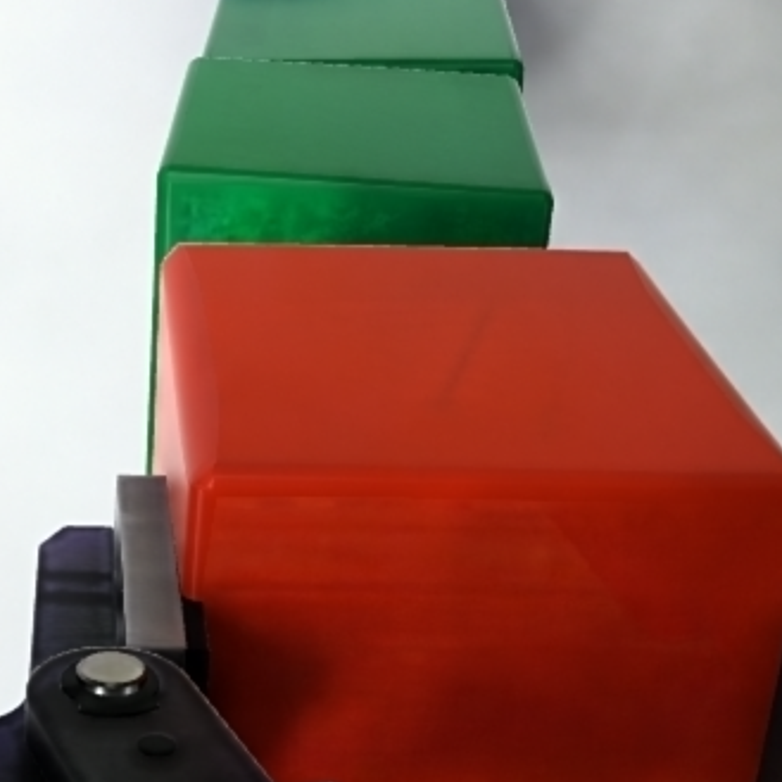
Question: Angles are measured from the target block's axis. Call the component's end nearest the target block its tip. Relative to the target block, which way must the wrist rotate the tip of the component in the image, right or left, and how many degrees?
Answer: Right, 8 degrees
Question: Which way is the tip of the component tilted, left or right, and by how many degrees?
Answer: Left, 8 degrees
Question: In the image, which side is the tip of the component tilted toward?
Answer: Left
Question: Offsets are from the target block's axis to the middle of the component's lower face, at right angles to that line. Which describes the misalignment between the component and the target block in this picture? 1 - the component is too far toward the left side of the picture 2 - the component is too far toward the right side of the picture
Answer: 2
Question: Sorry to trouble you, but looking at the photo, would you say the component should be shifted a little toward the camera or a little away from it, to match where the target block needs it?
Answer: away
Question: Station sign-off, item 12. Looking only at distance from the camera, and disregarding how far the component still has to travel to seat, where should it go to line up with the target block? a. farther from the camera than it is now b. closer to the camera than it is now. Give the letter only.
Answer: a
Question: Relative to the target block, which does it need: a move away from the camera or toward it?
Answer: away
